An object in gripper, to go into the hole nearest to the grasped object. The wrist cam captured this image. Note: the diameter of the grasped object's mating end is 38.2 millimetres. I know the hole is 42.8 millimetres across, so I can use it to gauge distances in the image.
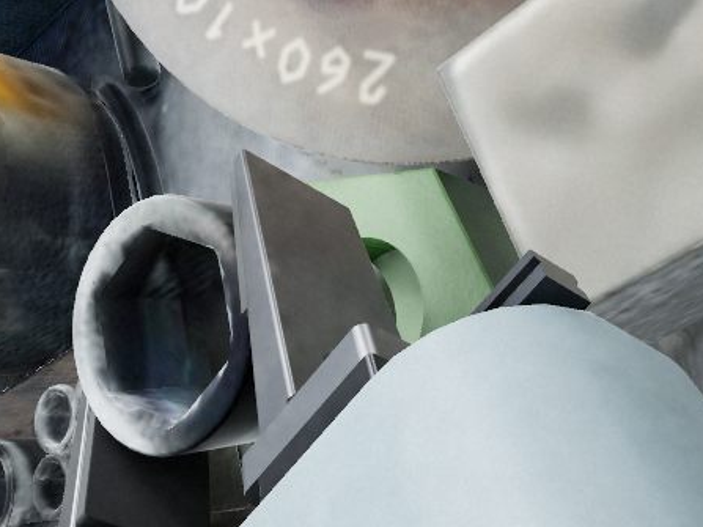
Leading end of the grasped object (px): (336, 322)
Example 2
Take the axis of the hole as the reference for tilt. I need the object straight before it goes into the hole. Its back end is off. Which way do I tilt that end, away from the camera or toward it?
Away from the camera.
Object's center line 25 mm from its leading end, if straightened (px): (272, 315)
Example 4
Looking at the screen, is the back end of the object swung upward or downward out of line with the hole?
downward
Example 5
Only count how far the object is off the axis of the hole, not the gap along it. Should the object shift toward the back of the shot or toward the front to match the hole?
Toward the back
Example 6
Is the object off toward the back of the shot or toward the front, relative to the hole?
Toward the front
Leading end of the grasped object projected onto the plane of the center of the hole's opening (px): (374, 326)
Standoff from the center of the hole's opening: 17 mm
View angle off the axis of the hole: 37.1 deg
